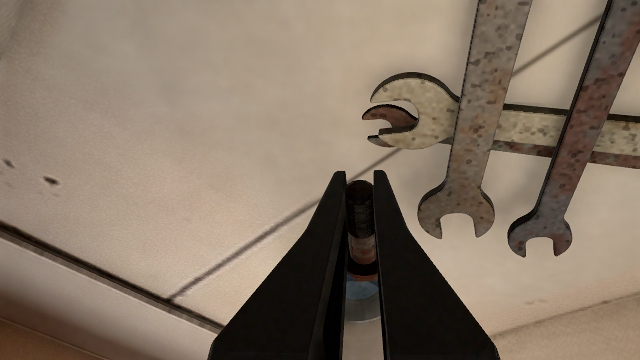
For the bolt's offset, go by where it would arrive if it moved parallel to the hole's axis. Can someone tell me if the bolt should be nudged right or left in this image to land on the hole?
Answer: It should be nudged left.

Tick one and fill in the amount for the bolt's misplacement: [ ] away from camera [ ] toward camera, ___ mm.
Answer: Toward camera, 1.7 mm

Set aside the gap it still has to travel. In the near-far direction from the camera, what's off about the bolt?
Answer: It's too near the camera.
